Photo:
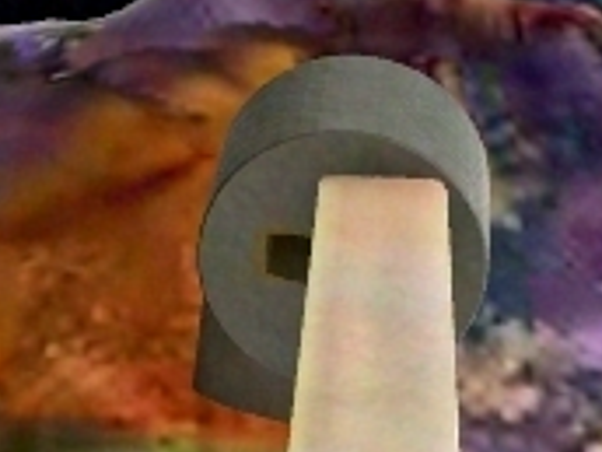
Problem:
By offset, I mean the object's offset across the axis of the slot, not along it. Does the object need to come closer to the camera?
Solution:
No.

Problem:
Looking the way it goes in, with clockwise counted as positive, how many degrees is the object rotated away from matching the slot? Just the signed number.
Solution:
-7

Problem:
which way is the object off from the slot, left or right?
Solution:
right

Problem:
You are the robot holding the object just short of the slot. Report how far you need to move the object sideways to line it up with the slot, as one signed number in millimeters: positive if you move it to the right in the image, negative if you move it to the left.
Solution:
-5.5 mm

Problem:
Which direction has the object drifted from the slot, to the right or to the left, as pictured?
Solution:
It has drifted to the right.

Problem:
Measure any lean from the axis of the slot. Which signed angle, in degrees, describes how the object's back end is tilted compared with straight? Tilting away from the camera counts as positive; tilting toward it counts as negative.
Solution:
-6°

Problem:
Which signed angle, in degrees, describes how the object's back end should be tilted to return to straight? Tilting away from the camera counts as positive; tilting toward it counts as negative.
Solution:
+6°

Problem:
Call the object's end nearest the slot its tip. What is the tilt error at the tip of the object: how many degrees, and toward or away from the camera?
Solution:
6° away from the camera
